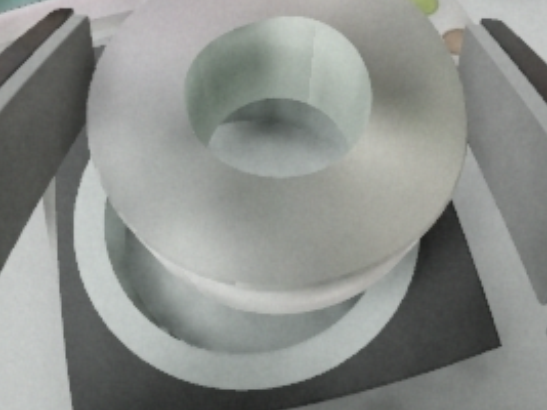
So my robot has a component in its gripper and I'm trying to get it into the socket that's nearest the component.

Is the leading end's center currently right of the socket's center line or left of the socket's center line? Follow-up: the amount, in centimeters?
Right, 0.95 cm
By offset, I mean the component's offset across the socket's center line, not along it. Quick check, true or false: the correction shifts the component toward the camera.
True
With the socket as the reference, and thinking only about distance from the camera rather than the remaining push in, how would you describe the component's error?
Further from the camera than the target
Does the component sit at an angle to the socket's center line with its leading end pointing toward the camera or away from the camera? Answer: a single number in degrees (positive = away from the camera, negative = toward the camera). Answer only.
1
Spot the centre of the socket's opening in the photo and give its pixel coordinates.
(242, 209)
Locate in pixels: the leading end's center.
(278, 161)
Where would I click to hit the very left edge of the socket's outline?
(103, 226)
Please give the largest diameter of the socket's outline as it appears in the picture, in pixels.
284 px
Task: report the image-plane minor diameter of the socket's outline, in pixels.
265 px
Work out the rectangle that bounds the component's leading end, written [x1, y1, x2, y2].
[128, 38, 427, 314]
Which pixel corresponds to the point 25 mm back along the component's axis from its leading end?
(279, 101)
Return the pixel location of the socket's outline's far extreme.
(227, 88)
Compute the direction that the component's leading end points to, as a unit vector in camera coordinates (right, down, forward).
[-0.01, 0.55, 0.84]
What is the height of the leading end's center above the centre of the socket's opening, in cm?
1.18 cm
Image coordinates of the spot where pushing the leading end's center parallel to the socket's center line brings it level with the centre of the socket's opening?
(279, 181)
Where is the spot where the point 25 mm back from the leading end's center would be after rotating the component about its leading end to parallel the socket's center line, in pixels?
(275, 100)
